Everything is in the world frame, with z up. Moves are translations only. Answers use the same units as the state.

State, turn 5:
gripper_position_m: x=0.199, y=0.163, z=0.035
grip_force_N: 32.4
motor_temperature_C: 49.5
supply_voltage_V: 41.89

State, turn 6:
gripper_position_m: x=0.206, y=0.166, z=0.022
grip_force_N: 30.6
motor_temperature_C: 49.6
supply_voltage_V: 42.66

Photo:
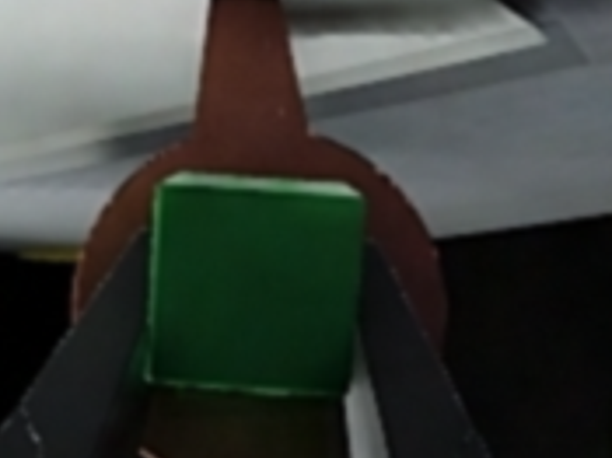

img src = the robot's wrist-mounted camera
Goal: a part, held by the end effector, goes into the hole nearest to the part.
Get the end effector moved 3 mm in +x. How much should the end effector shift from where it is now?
x=0.003, y=0.000, z=0.000
